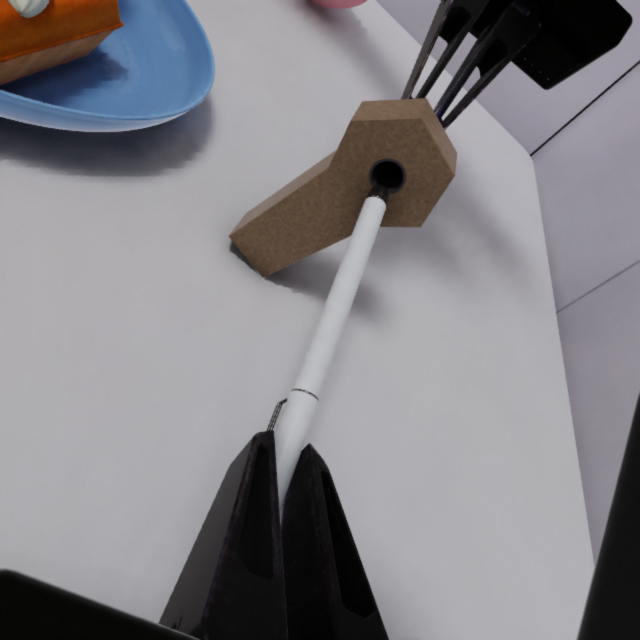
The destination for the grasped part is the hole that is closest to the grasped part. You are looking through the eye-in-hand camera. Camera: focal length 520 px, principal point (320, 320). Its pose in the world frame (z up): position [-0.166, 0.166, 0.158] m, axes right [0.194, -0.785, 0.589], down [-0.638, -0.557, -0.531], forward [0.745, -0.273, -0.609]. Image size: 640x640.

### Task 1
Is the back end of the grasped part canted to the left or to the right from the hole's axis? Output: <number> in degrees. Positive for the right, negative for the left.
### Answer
-1
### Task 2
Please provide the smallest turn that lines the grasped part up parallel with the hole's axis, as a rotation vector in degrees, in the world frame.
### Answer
[1, 19, -8]
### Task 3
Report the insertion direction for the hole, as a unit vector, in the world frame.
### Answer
[1.00, -0.05, 0.00]
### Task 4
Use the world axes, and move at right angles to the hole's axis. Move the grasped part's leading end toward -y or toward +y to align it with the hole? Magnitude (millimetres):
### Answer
+y, 1 mm
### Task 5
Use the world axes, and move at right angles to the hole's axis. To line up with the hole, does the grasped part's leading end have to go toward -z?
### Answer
No
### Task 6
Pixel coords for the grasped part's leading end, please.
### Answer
(381, 188)
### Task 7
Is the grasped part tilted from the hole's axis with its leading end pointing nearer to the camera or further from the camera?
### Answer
Nearer
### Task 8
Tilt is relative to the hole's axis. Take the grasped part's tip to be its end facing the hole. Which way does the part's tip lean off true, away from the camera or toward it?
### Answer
Toward
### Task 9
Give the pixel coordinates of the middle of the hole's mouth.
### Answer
(387, 176)
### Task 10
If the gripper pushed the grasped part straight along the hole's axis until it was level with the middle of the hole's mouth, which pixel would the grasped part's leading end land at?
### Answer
(383, 183)
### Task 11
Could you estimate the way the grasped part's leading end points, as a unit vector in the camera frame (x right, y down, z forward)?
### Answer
[0.31, -0.82, 0.48]
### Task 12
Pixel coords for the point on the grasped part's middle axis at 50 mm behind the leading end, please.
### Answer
(343, 289)
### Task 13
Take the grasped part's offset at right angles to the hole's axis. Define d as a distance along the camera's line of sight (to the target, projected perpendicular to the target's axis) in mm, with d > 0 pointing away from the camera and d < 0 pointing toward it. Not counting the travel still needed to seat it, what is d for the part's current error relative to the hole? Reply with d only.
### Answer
3
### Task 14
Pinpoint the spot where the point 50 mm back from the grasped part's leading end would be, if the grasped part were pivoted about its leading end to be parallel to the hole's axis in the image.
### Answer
(358, 254)
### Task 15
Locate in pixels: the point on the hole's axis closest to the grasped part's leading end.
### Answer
(385, 181)
